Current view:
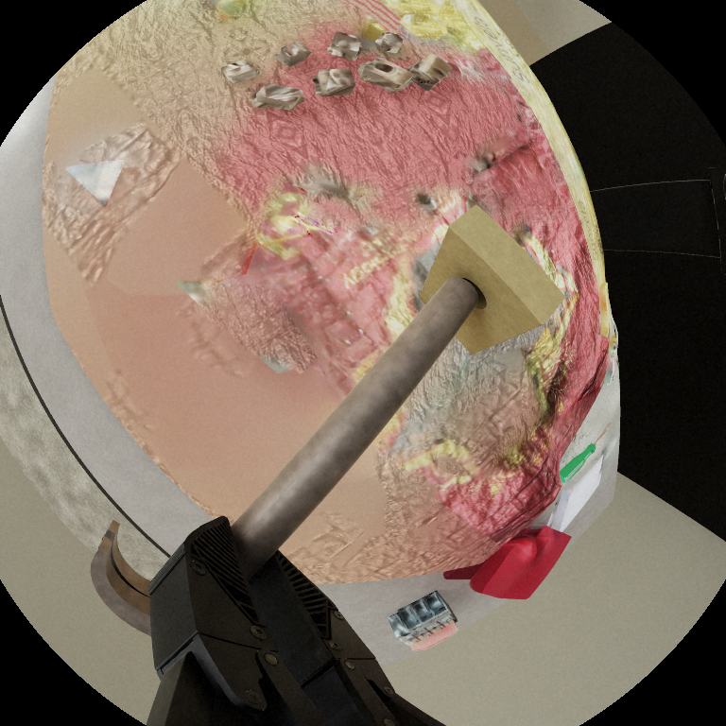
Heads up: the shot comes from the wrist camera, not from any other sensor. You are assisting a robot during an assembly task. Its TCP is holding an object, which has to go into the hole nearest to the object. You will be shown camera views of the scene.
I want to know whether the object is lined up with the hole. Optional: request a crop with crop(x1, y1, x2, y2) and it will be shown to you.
crop(330, 220, 490, 380)
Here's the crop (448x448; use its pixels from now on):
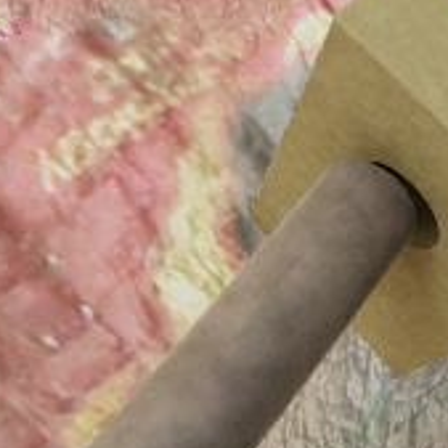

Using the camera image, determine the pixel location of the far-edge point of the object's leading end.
(346, 227)

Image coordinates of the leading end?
(368, 203)

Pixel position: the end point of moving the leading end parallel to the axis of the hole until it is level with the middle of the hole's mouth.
(386, 186)

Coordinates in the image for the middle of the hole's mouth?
(396, 205)

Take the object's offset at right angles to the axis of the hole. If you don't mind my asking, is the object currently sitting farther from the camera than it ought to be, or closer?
closer

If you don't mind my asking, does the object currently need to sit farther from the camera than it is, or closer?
farther

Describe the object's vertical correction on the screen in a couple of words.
Move it down

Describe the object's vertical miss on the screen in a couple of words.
Too far up

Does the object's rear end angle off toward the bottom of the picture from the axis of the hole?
Yes

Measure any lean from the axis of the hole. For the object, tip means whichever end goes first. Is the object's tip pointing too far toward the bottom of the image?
No

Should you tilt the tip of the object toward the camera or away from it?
toward

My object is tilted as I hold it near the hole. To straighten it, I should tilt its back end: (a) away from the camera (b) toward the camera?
a

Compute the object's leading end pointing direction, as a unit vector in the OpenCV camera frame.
[0.63, -0.71, 0.31]
